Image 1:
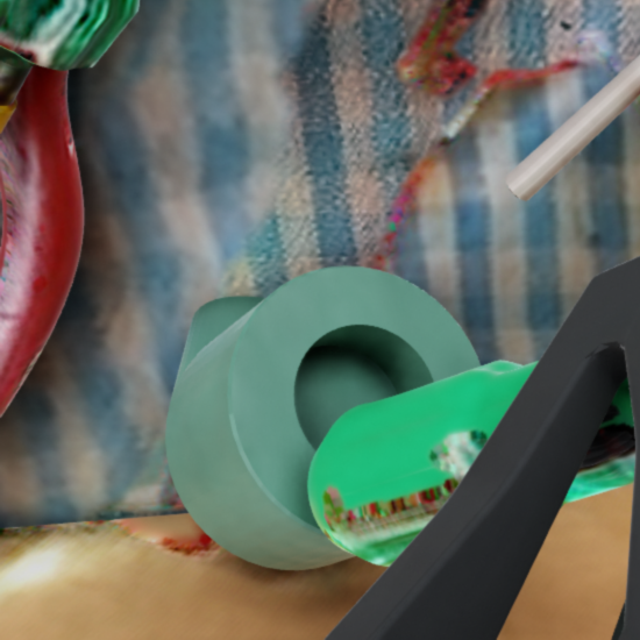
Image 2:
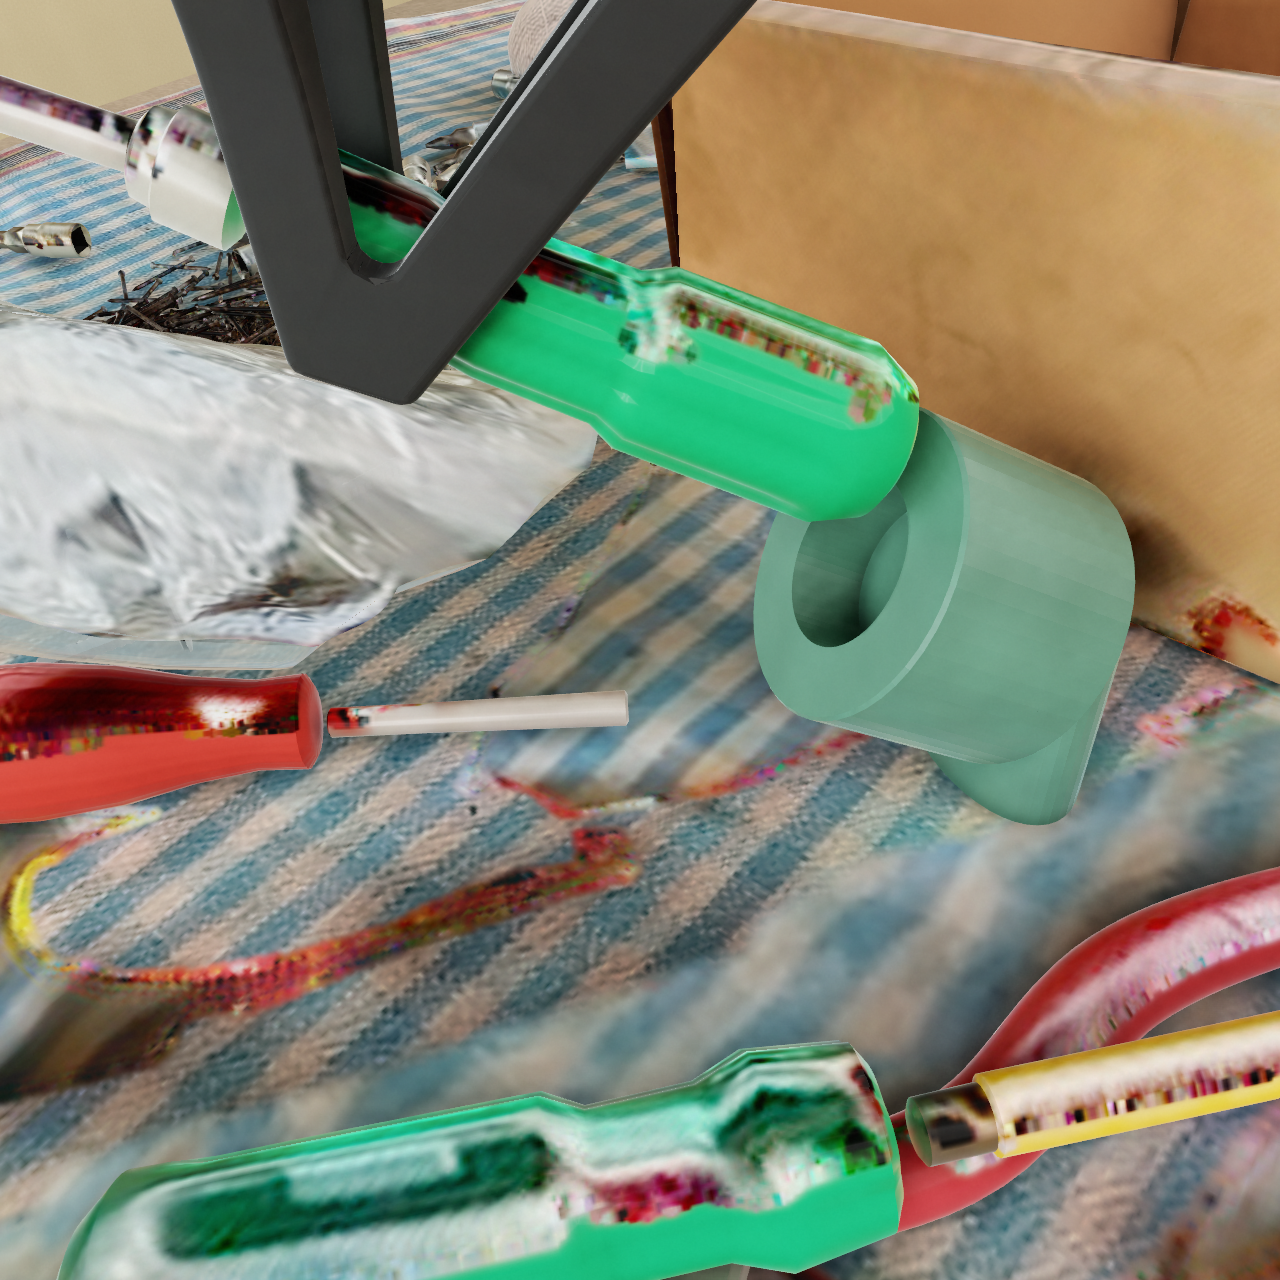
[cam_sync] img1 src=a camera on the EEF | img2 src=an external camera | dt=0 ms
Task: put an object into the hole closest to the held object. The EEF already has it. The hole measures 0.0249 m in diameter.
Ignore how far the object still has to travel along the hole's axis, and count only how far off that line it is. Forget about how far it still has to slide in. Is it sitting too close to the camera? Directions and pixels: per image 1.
Yes

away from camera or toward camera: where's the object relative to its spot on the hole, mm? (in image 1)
toward camera, 10.9 mm

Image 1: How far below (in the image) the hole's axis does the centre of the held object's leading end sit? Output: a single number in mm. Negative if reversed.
12.3

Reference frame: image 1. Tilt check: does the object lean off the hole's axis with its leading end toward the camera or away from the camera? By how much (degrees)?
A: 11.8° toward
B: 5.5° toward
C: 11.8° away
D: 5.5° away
A

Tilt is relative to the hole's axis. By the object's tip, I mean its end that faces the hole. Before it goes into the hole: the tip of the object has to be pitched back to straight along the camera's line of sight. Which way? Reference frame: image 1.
Away from the lens
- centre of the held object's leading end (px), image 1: x=355, y=494
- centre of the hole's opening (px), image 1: x=368, y=399
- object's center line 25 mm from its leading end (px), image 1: x=464, y=457
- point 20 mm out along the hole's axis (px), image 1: x=427, y=368
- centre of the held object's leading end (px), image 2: x=889, y=450
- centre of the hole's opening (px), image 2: x=846, y=560
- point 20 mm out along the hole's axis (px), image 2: x=726, y=518
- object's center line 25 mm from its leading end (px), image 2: x=714, y=386
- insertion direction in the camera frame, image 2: [0.86, 0.24, 0.44]
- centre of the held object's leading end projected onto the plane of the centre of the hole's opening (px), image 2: x=911, y=459
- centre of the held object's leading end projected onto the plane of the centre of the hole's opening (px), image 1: x=344, y=498
